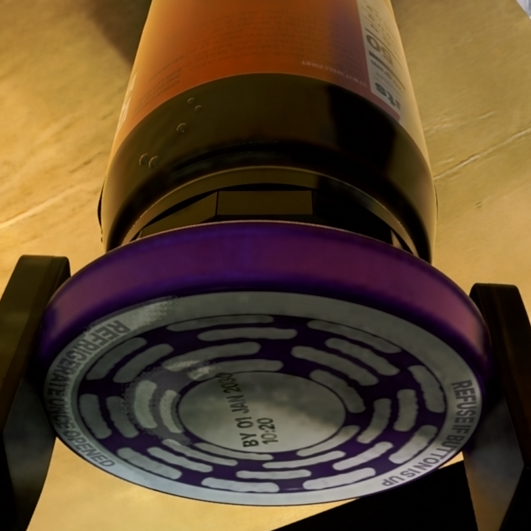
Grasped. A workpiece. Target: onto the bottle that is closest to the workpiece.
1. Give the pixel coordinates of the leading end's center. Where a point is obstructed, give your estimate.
[263, 367]
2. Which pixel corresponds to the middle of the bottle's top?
[267, 343]
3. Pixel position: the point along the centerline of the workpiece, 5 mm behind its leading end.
[262, 395]
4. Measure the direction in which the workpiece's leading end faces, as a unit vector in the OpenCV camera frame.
[0.02, -0.82, 0.57]
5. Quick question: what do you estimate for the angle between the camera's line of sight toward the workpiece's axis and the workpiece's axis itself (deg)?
58.1 degrees
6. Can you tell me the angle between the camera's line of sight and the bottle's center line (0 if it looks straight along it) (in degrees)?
45.2 degrees
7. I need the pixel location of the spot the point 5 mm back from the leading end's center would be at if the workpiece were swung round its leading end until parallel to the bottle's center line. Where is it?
[262, 391]
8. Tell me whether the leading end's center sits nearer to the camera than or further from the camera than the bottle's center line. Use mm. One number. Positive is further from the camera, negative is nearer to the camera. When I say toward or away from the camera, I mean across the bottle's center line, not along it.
-15.8
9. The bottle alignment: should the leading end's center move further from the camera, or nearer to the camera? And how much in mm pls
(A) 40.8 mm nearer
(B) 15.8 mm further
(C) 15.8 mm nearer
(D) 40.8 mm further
B
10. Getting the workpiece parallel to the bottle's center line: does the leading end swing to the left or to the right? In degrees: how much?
left, 0.8 degrees
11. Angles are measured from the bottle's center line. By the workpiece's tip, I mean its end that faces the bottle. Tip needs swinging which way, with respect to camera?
Away from the camera.
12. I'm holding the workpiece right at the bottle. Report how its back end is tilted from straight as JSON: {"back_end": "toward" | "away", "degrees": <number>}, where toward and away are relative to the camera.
{"back_end": "away", "degrees": 11.2}
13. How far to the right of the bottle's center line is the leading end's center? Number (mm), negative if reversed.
-0.8
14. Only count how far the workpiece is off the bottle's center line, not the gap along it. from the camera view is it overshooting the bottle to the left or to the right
to the left
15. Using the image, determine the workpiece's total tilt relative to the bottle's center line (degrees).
11.3 degrees
